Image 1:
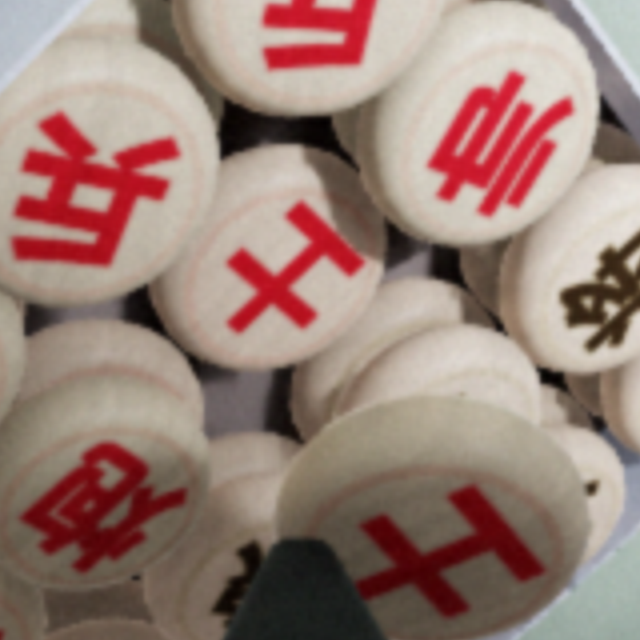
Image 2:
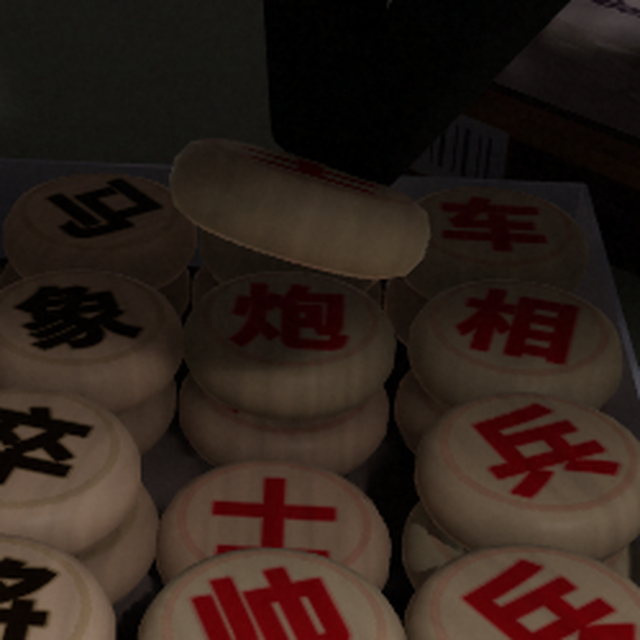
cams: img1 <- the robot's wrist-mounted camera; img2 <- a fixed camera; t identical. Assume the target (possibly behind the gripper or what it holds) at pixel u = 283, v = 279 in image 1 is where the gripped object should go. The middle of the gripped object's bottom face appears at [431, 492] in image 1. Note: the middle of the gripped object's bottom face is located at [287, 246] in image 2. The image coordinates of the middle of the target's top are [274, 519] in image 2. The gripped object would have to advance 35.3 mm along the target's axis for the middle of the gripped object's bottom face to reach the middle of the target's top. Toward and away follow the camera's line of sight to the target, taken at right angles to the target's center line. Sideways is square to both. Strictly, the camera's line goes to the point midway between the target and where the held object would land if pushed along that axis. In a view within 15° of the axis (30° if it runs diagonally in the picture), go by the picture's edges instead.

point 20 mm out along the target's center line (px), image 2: [282, 372]
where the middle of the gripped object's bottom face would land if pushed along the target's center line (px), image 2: [273, 518]
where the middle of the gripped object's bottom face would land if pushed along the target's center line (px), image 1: [282, 282]
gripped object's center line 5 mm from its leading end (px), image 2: [302, 198]
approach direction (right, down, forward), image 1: [-0.37, -0.47, 0.80]

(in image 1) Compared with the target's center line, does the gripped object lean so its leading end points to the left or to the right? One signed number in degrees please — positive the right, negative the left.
24

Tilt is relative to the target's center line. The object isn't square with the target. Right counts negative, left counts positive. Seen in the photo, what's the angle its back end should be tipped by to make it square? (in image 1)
-24°
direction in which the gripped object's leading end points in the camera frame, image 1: [0.07, -0.54, 0.84]
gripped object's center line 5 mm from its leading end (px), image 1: [431, 534]
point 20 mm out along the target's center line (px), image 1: [360, 389]
